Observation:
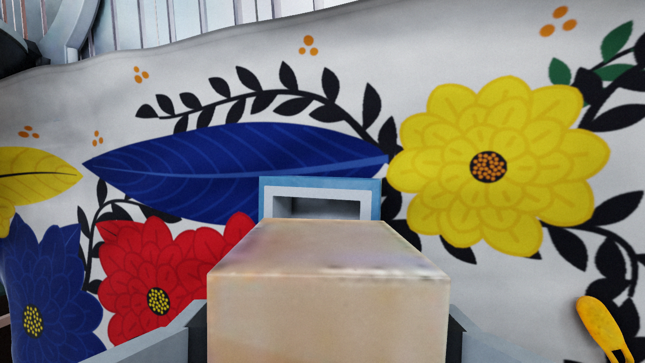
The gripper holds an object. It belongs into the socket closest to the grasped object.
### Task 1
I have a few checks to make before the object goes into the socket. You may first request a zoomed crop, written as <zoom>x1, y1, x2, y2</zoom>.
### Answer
<zoom>240, 93, 510, 363</zoom>
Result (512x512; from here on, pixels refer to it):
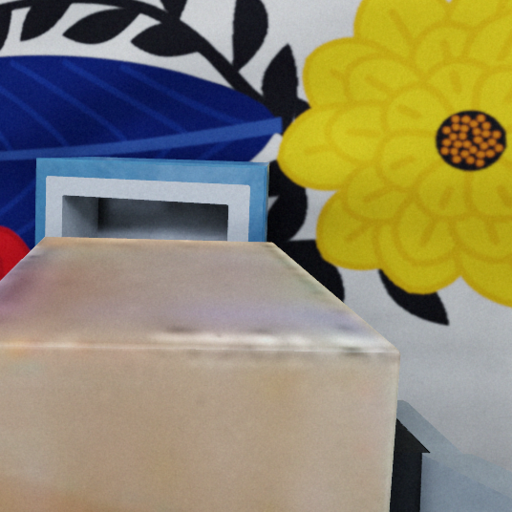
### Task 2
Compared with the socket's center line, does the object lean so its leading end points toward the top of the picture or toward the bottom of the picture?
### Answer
up
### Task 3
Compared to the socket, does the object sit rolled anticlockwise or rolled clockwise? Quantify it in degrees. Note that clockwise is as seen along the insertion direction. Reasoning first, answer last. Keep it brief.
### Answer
Across its leading end, its midline runs from [42, 348] to [267, 352]
Matched to the socket, that would run from [42, 349] to [267, 351]
So it's rolled about 0°
Answer: 0 degrees
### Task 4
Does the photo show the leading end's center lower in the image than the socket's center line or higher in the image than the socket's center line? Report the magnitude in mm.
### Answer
lower, 5.5 mm
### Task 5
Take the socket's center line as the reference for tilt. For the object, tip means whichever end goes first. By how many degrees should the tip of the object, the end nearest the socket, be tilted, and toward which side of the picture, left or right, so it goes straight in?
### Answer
16° to the right
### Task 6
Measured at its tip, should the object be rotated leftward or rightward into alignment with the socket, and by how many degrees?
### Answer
Rightward, 16°
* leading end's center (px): [155, 350]
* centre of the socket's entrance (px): [139, 285]
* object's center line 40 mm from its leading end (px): [160, 464]
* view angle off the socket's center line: 24 degrees
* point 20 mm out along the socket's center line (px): [119, 304]
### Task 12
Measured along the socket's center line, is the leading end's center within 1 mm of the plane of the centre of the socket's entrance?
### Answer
no
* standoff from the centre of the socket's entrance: 35.1 mm
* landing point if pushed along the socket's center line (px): [183, 305]
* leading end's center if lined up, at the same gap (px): [100, 323]
